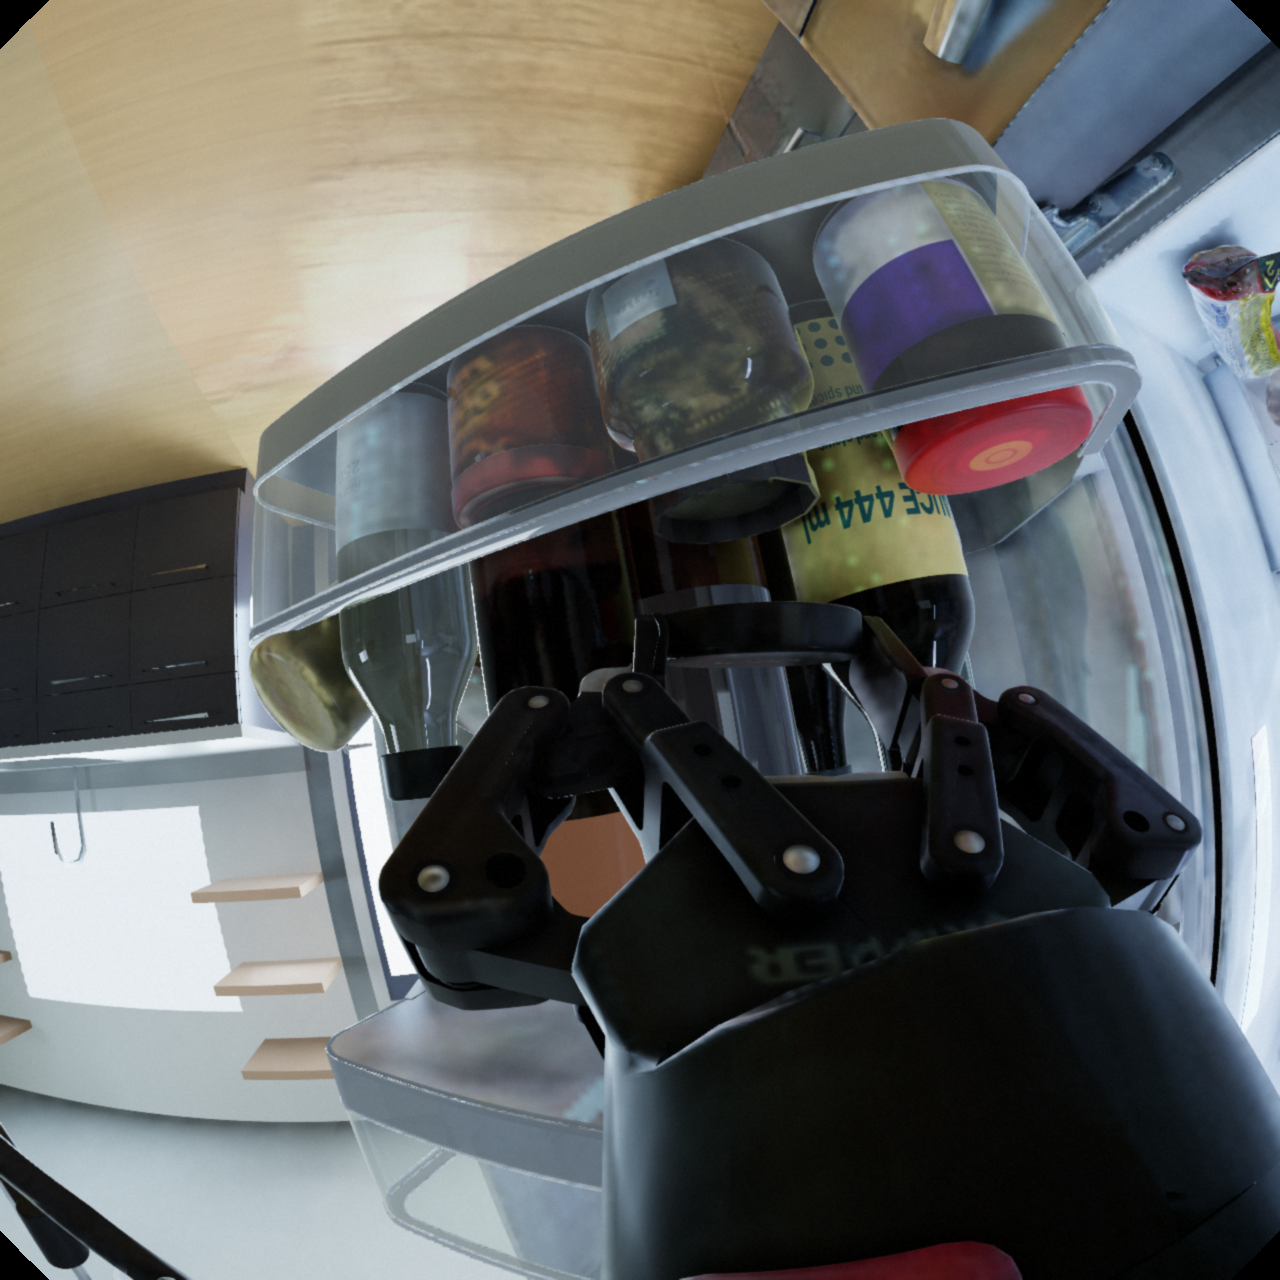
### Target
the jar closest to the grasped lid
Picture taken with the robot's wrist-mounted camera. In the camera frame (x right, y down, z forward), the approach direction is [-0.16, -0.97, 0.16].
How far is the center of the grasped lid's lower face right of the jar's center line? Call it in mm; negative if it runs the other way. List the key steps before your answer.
Leading end at (758, 619), jar at (736, 515)
Gap along the axis ≈ 33.5 mm
Pushed straight on, it lands at (735, 509)
Its miss has a component of 0.5 px left
Scale that way ≈ 3.31 px/mm
Offset = 0.5 / 3.31 = 0.2 mm
So: -0.2
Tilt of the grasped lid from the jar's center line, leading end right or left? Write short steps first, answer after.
Leading end at (758, 619)
10 mm back along its center line: (759, 654)
If it were straight, that would be at (764, 653)
The difference has a component of 5.4 px left
At about 3.54 px/mm, that's 5.4 / 3.54 = 1.5 mm
Its back end leans asin(1.5 / 10) = 9° that way, so its leading end points right
So: Right
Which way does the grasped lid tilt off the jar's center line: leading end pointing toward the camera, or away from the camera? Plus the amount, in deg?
1° toward
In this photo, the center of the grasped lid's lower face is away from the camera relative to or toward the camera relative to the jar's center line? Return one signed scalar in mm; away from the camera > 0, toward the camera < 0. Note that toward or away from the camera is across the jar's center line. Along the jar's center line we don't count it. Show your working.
Leading end at (758, 619), jar at (736, 515)
Gap along the axis ≈ 33.5 mm
Pushed straight on, it lands at (735, 509)
Its miss has a component of 6.0 px toward the camera
Scale that way ≈ 1.11 px/mm
Offset = 6.0 / 1.11 = 5.4 mm
So: -5.4
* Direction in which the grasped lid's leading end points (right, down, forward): [-0.01, -0.99, 0.11]
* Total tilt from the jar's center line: 9°
